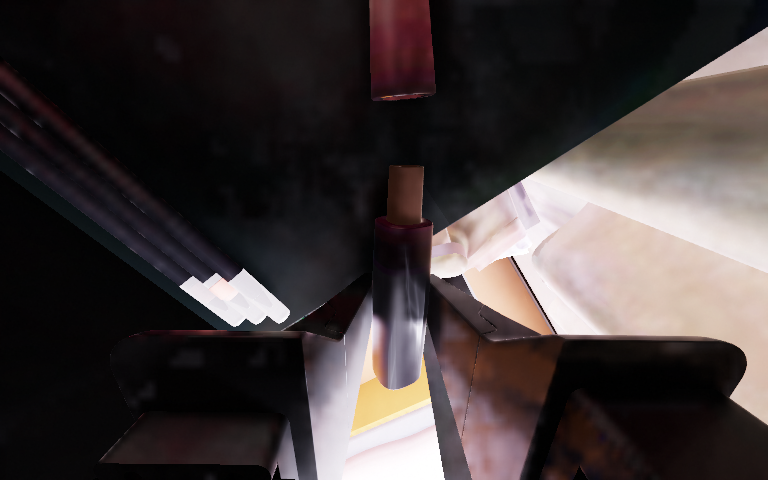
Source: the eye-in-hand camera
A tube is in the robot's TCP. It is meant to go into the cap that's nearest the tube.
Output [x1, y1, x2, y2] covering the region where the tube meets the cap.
[230, 20, 490, 280]
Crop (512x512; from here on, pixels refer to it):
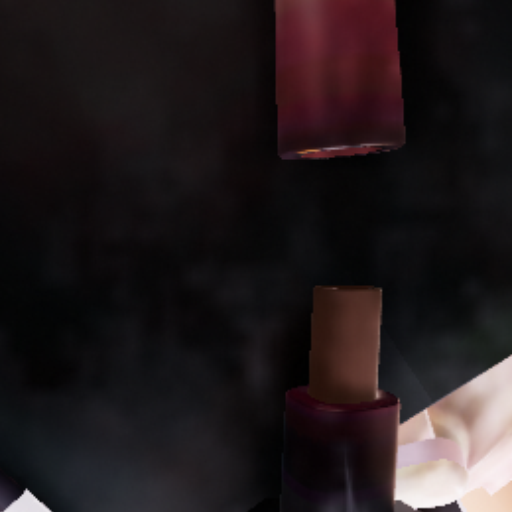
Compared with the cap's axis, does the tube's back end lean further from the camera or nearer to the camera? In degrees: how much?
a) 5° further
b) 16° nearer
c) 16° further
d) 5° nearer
d
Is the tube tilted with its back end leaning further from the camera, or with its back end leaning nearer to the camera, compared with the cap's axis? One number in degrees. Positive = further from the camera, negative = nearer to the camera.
-5
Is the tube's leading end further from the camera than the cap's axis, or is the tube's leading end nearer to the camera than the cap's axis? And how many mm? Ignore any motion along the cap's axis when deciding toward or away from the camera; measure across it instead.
Can't tell exactly from this view: probably between 8 mm nearer and 6 mm further. A closer look or another angle would help.
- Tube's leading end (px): (347, 286)
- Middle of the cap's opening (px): (341, 152)
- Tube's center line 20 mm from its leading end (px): (342, 399)
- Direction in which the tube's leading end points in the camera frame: [0.02, -0.93, -0.36]
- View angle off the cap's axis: 85°
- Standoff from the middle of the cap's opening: 20 mm
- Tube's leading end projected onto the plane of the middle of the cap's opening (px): (342, 152)
